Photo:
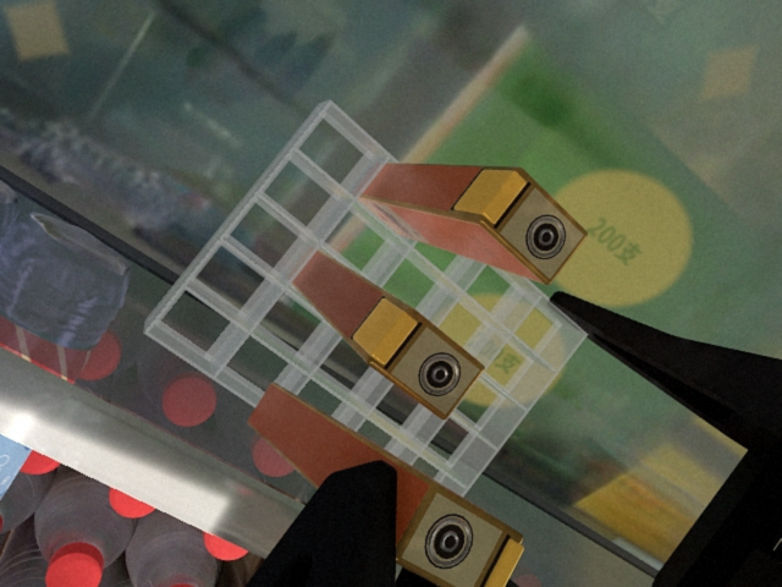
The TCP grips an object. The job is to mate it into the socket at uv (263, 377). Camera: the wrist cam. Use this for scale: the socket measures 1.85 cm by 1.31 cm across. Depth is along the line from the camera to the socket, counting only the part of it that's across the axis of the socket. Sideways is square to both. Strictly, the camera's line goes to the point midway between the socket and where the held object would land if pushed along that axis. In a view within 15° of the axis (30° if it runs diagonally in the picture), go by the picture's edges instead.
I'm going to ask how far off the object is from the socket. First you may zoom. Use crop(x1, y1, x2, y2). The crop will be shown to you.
crop(120, 267, 440, 587)
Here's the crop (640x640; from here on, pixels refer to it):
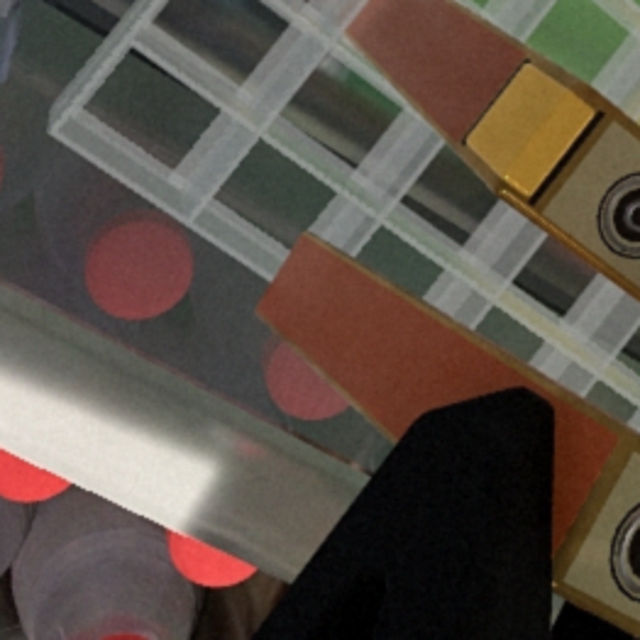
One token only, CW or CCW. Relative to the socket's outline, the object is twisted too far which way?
CCW
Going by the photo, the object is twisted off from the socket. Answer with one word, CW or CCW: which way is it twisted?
CCW
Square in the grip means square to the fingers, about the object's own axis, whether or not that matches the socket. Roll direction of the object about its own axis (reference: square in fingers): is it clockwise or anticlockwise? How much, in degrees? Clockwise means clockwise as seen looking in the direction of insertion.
1° anticlockwise
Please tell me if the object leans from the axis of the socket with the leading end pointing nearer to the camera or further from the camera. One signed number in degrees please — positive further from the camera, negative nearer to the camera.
5
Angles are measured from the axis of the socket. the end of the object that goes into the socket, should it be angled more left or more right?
right
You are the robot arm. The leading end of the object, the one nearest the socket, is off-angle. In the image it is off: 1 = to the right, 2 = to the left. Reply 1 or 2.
2
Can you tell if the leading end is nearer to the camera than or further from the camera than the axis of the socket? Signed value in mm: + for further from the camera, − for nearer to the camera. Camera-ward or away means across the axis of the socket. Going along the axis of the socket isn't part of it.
8
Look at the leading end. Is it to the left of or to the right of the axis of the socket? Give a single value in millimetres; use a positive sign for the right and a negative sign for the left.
2
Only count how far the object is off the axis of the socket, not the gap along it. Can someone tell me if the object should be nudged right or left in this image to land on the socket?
It should be nudged left.
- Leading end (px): (338, 304)
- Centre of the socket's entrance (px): (286, 221)
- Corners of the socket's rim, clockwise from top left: (260, 137), (376, 220), (312, 302), (193, 222)
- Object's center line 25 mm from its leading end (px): (407, 356)
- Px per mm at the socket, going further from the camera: 7.6
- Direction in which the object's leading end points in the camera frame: [-0.42, -0.05, 0.91]
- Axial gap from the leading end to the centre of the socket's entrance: 11 mm
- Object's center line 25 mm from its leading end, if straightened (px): (377, 392)
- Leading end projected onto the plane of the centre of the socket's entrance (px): (323, 272)
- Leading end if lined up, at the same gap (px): (299, 250)
